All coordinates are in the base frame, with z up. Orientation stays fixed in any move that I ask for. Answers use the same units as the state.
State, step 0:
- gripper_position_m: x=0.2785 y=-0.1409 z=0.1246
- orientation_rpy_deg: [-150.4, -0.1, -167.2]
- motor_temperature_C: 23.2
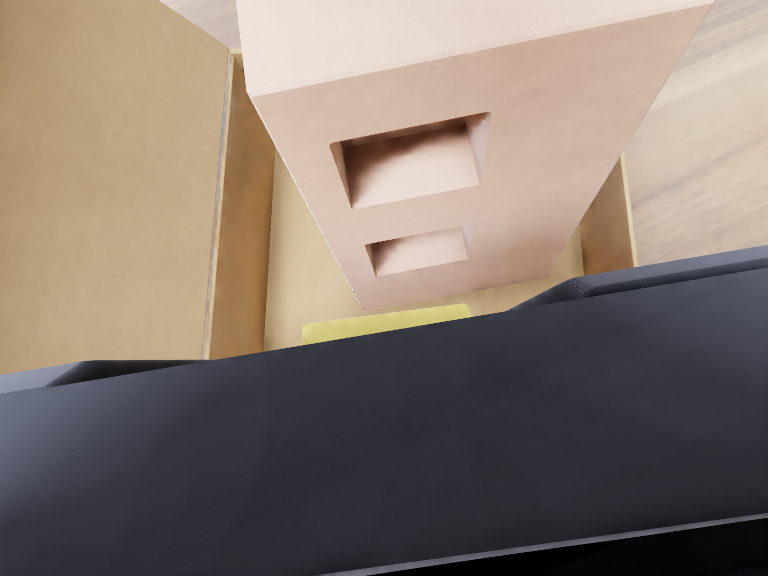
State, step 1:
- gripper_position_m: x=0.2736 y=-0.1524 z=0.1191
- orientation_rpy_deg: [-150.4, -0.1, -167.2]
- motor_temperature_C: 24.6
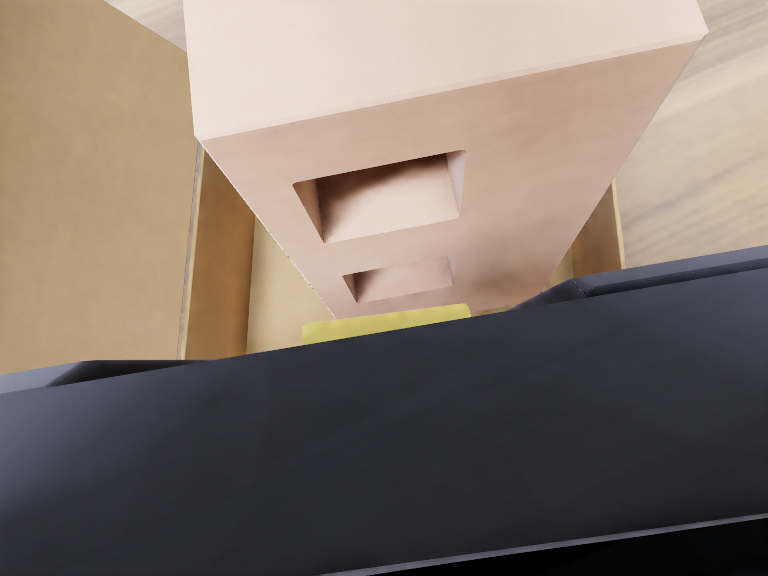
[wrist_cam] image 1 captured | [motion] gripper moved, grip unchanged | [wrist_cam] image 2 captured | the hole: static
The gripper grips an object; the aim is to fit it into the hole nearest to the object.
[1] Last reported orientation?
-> [-150.4, -0.1, -167.2]
